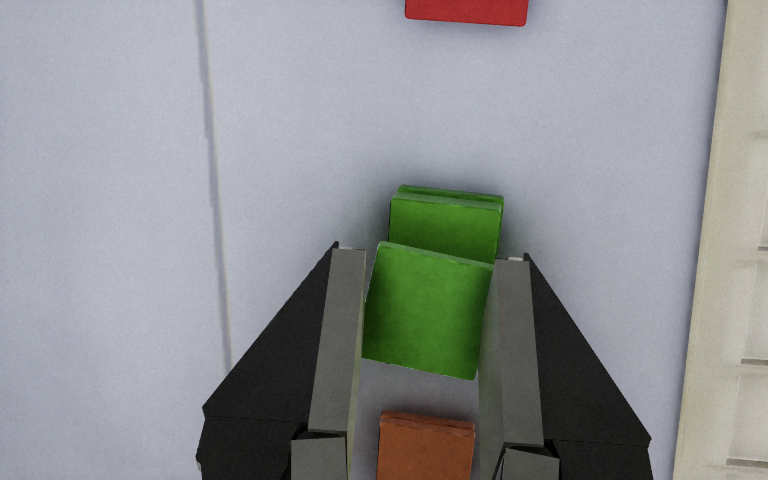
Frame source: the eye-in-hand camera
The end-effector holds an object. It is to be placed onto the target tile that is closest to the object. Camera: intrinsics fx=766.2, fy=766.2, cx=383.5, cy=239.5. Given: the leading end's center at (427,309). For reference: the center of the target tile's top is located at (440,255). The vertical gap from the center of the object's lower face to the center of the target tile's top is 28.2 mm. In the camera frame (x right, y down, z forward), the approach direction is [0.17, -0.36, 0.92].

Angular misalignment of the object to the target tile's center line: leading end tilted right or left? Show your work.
Leading end at (427,309)
10 mm back along its center line: (428,333)
If it were straight, that would be at (421,332)
The difference has a component of 6.9 px right
At about 5.23 px/mm, that's 6.9 / 5.23 = 1.3 mm
Its rear end leans asin(1.3 / 10) = 7° that way, so its leading end points left
Answer: Left

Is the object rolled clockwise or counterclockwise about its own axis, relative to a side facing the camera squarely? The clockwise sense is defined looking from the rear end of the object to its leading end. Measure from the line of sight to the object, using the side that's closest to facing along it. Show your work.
Across its leading end, its midline runs from (366,296) to (488,322)
Square to the camera, that would run from (364,310) to (491,308)
So it's rolled about 15° clockwise
Answer: Clockwise

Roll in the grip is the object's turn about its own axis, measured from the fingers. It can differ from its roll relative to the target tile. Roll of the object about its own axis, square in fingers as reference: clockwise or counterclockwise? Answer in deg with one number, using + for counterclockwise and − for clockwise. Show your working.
Across its leading end, its midline runs from (366,296) to (488,322)
Square in the fingers, that would run from (364,304) to (490,313)
So it's rolled about 9° clockwise
Answer: -9

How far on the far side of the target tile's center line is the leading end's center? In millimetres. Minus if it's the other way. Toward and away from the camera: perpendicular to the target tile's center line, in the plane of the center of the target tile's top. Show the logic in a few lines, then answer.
Leading end at (427,309), target tile at (440,255)
Gap along the axis ≈ 28.2 mm
Pushed straight on, it lands at (442,256)
Its miss has a component of 0.7 px away from the camera
Scale that way ≈ 3.86 px/mm
Offset = 0.7 / 3.86 = 0.2 mm
Answer: 0.2

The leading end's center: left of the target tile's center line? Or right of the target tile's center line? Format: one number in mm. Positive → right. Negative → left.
0.5

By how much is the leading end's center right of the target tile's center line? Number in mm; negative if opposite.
0.5

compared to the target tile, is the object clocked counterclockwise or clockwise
clockwise
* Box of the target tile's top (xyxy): [383, 197, 501, 310]
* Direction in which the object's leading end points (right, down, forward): [0.04, -0.38, 0.92]
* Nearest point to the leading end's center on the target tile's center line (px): (425,307)
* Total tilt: 8 degrees
